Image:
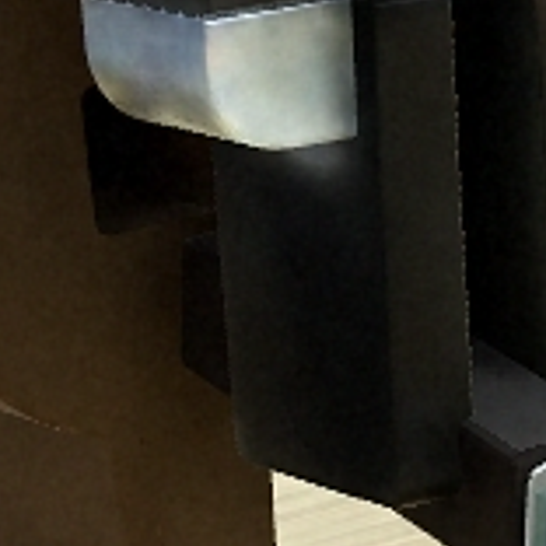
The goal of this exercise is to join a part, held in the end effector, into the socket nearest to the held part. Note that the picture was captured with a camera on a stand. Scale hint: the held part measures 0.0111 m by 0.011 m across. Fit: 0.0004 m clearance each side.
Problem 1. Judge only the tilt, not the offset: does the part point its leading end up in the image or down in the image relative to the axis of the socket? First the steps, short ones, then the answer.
Leading end at (234, 284)
30 mm back along its center line: (460, 433)
If it were straight, that would be at (435, 337)
The difference has a component of 88.5 px down in the image
At about 13.71 px/mm, that's 88.5 / 13.71 = 6.5 mm
Its back end leans asin(6.5 / 30) = 13° that way, so its leading end points up in the image
Answer: up
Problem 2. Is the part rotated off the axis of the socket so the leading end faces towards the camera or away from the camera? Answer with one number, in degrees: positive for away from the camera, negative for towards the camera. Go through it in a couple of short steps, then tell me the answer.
Leading end at (234, 284)
30 mm back along its center line: (460, 433)
If it were straight, that would be at (435, 337)
The difference has a component of 54.7 px away from the camera
At about 11.59 px/mm, that's 54.7 / 11.59 = 4.7 mm
Its back end leans asin(4.7 / 30) = 9° that way, so its leading end points towards the camera
Answer: -9
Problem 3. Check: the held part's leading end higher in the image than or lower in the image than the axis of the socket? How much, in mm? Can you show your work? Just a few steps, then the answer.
Leading end at (234, 284), socket at (154, 148)
Gap along the axis ≈ 5.2 mm
Pushed straight in, it lands at (202, 276)
Its miss has a component of 113.3 px down in the image
Scale that way ≈ 12.87 px/mm
Offset = 113.3 / 12.87 = 8.8 mm
Answer: 8.8 mm lower
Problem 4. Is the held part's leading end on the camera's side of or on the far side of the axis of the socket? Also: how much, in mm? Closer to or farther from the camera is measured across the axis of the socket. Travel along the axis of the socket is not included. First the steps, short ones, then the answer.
Leading end at (234, 284), socket at (154, 148)
Gap along the axis ≈ 5.2 mm
Pushed straight in, it lands at (202, 276)
Its miss has a component of 76.3 px away from the camera
Scale that way ≈ 11.19 px/mm
Offset = 76.3 / 11.19 = 6.8 mm
Answer: 6.8 mm to the far side
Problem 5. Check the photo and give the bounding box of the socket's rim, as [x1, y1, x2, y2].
[77, 58, 230, 238]
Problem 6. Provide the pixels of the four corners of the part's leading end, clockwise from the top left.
(175, 235), (294, 204), (291, 332), (174, 365)
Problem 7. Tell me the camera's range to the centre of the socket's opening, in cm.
44.6 cm
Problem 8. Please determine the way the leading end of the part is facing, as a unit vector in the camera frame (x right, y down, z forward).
[-0.52, -0.37, 0.77]
